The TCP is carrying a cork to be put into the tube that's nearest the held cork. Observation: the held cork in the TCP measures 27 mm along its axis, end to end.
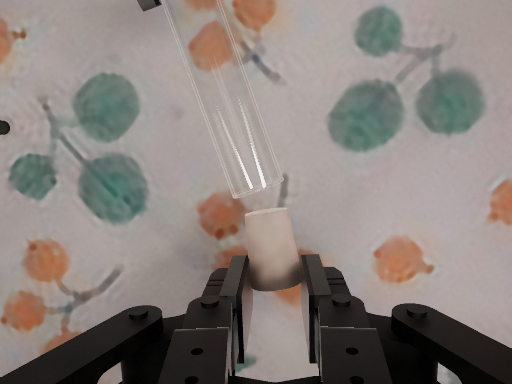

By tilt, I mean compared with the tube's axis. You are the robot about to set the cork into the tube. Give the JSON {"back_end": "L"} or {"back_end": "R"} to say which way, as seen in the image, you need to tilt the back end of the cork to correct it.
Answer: {"back_end": "R"}

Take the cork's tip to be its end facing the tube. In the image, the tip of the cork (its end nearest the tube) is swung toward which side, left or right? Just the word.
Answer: right

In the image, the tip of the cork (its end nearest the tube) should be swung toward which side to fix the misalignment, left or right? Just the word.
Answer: left
